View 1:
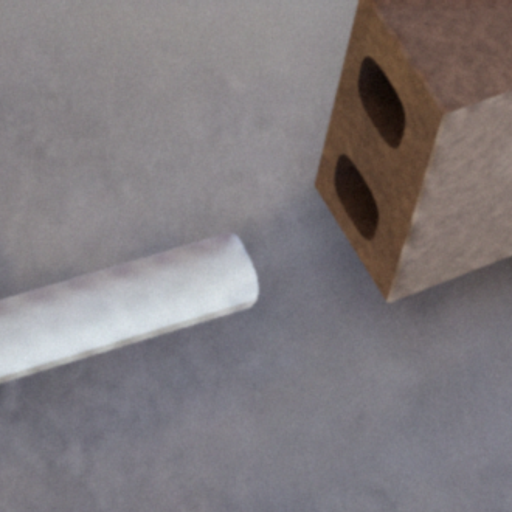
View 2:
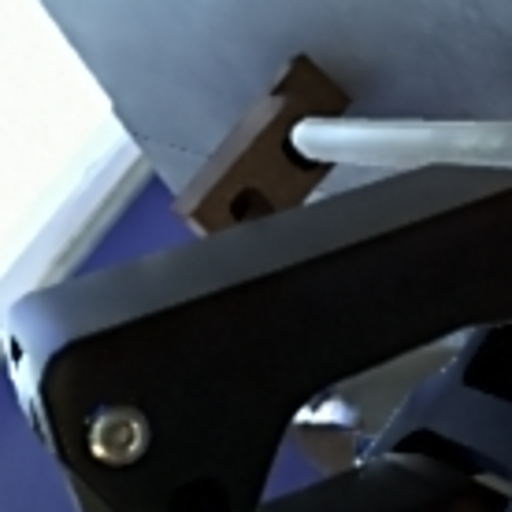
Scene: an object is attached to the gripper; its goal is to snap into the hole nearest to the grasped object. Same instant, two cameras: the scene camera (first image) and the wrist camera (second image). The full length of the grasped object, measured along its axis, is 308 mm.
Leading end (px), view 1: (247, 267)
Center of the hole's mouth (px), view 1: (355, 197)
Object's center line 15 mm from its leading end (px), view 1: (151, 297)
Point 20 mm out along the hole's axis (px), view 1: (239, 240)
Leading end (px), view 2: (309, 139)
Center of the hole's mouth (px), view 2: (304, 149)
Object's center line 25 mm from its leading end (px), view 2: (348, 139)
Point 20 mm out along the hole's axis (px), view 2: (325, 148)
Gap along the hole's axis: 21.8 mm
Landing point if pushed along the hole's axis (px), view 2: (287, 140)
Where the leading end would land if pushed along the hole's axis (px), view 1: (375, 220)
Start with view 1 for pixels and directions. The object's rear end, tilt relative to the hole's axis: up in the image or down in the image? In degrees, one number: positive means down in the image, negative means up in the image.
-3
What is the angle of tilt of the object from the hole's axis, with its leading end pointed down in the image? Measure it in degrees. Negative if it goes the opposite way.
3
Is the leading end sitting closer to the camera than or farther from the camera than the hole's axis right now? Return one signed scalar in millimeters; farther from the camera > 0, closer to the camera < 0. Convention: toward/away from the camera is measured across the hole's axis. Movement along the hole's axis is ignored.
-4.0
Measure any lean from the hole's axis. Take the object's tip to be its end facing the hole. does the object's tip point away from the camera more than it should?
no
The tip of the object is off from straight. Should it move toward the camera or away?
away
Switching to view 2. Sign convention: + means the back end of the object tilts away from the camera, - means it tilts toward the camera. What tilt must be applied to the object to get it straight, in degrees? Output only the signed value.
-6
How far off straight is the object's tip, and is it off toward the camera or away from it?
6°, toward the camera
